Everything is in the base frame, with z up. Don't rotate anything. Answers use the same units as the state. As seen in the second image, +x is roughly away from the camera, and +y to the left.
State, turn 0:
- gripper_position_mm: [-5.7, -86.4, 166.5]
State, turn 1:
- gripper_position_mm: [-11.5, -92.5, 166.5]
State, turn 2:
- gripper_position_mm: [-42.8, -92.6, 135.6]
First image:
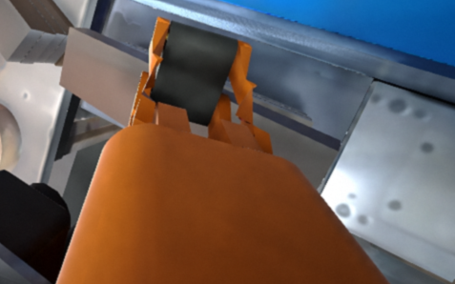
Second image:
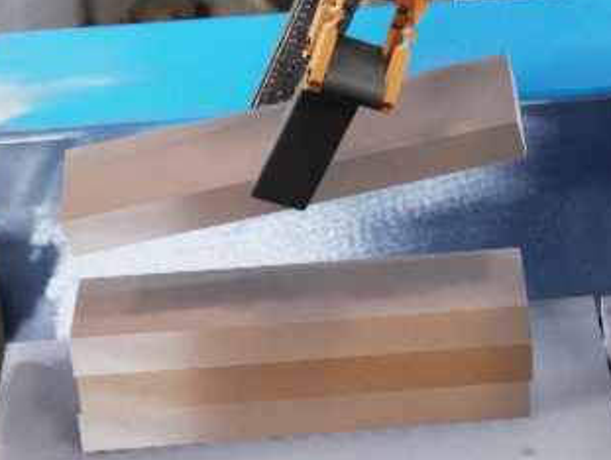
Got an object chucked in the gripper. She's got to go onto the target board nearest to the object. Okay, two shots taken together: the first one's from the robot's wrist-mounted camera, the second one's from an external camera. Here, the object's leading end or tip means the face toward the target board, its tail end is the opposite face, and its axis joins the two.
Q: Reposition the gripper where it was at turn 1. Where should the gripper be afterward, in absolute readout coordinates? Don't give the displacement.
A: [-11.5, -92.5, 166.5]
